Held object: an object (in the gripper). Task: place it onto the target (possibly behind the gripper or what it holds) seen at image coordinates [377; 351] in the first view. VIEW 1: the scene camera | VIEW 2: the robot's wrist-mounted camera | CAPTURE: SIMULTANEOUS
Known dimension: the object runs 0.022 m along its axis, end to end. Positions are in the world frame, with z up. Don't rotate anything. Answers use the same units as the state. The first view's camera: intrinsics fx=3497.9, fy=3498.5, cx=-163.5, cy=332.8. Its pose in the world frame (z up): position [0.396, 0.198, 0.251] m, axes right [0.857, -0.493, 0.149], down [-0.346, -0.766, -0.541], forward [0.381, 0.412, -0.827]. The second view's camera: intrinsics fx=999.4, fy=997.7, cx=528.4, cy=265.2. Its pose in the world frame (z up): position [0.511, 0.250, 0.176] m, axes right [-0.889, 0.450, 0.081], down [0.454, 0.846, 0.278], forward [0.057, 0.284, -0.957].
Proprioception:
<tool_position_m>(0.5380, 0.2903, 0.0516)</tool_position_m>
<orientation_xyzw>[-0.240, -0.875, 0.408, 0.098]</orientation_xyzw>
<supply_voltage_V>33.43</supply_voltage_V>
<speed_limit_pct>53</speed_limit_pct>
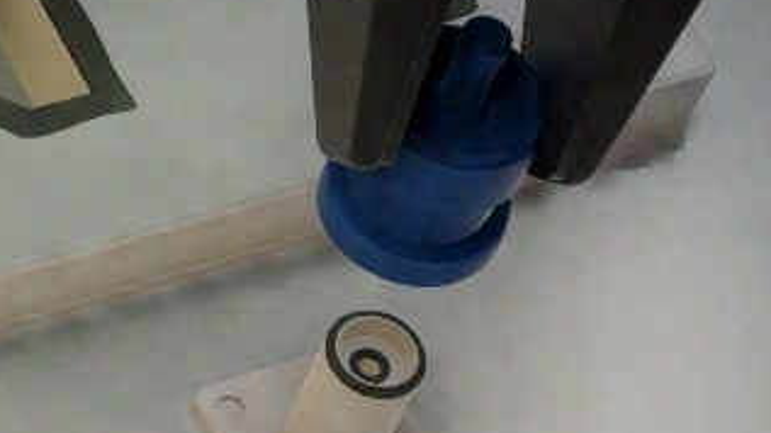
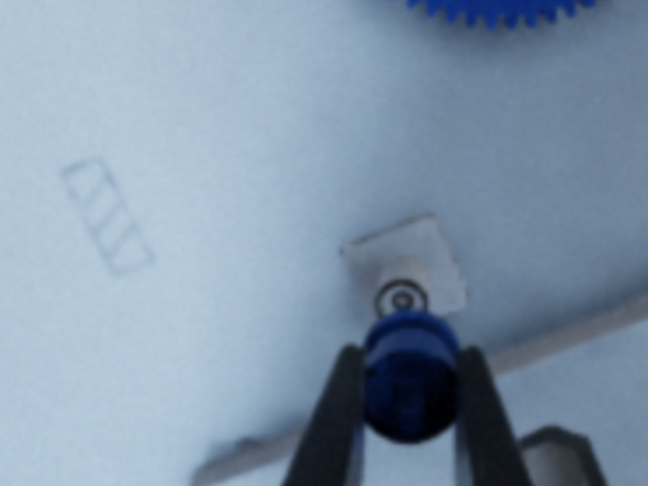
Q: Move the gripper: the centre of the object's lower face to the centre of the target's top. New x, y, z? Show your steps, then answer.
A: Now at (0.5380, 0.2903, 0.0516)
Move by (0.0006, -0.0029, -0.0162)
x: 0.5380 + 0.0006 = 0.5386
y: 0.2903 - 0.0029 = 0.2874
z: 0.0516 - 0.0162 = 0.0354
Final answer: (0.5386, 0.2874, 0.0354)
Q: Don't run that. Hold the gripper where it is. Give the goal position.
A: (0.5380, 0.2903, 0.0516)
